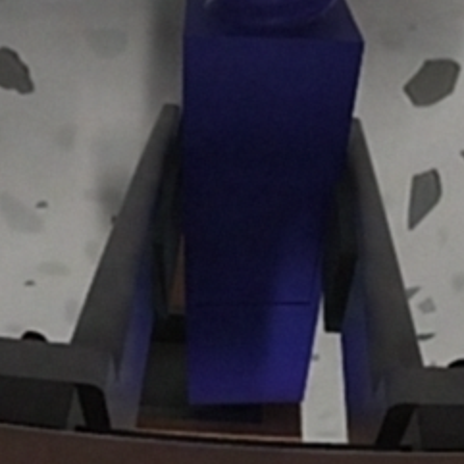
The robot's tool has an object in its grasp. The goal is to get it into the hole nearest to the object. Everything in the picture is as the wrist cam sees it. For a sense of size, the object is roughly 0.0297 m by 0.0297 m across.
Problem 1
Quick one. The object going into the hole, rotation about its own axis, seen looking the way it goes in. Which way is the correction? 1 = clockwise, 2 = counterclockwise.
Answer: 1
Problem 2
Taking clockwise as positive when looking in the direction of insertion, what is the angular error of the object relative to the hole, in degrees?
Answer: -5.1°
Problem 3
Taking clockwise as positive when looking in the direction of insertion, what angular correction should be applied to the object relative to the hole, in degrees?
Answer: 5.1°
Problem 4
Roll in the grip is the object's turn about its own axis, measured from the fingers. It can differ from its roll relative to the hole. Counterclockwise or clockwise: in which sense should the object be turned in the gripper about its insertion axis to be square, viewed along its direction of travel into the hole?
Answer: Clockwise
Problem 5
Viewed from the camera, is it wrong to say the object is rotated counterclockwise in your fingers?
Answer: No
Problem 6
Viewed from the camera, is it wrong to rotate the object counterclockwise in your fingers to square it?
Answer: Yes
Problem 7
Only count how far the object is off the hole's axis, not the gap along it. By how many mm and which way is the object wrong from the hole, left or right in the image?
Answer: 14.4 mm right
